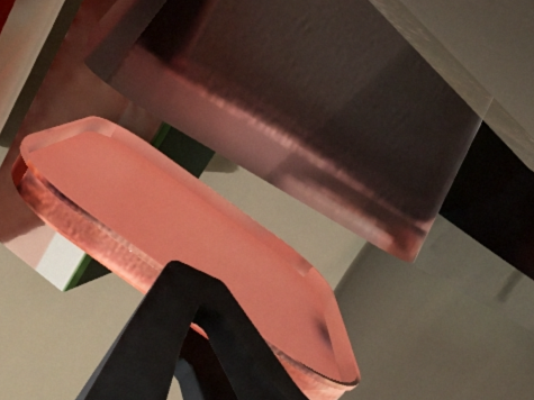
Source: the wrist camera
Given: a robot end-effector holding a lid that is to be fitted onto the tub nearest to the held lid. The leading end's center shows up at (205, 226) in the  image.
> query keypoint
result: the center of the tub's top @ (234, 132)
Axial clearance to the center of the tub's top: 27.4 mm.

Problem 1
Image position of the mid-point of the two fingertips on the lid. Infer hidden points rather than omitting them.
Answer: (185, 295)
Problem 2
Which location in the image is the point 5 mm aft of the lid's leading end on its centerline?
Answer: (196, 238)
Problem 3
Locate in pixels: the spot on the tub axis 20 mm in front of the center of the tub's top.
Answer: (197, 190)
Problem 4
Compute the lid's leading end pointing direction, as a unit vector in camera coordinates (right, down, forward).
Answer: [0.55, -0.75, -0.37]
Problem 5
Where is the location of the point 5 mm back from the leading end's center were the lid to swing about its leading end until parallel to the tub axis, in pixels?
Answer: (197, 239)
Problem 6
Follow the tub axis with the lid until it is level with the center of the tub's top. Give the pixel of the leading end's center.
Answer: (257, 148)
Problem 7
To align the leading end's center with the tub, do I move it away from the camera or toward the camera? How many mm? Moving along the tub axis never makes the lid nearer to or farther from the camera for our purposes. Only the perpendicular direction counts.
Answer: Unclear from this view: probably between 10 mm toward and 4 mm away. I'd look again from closer, or from another side.
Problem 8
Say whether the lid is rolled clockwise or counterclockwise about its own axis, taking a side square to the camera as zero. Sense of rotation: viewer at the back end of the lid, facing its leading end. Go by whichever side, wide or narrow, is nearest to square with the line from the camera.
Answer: clockwise
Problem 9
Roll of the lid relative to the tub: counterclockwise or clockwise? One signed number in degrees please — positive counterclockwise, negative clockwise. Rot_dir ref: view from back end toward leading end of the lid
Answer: 15
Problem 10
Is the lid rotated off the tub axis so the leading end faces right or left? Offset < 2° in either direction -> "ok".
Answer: right
